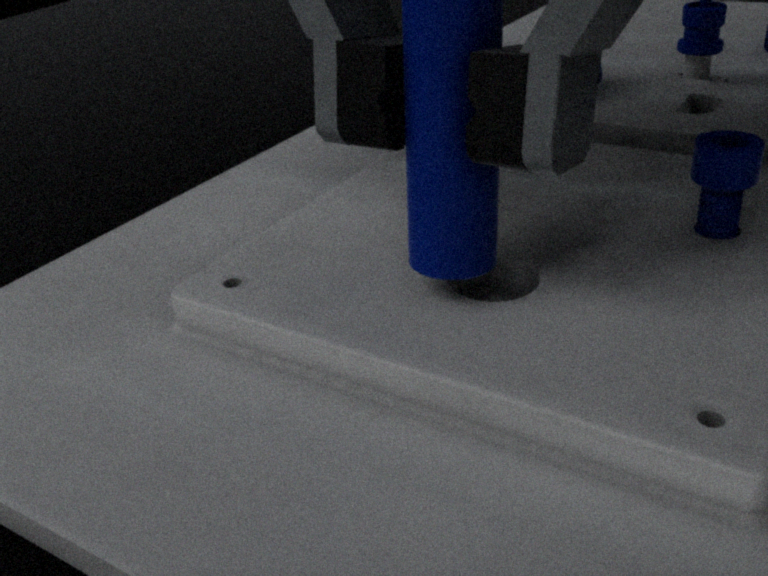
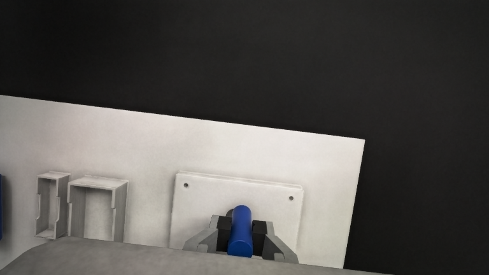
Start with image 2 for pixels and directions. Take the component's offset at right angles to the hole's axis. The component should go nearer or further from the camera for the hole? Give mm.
Further, 7 mm.

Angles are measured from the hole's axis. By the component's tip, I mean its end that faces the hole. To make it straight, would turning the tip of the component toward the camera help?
No

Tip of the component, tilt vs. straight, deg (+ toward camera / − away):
4°

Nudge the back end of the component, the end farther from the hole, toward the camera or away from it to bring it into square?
Toward the camera

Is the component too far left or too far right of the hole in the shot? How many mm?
Right, 5 mm

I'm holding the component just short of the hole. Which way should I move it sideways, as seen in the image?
Left.

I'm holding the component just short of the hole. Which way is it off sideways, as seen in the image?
Right.
